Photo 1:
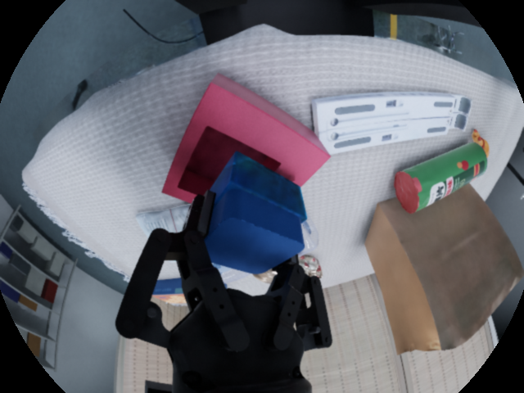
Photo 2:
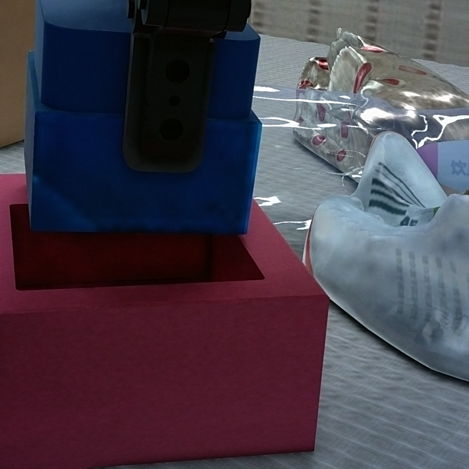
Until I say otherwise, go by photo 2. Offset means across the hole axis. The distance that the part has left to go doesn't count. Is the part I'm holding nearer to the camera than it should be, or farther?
It's farther than it should be.

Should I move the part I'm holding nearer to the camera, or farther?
I should move it nearer.

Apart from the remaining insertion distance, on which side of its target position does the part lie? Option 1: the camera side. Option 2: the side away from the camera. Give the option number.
2

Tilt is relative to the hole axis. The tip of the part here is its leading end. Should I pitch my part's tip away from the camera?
No.

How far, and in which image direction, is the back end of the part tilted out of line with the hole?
3° to the right
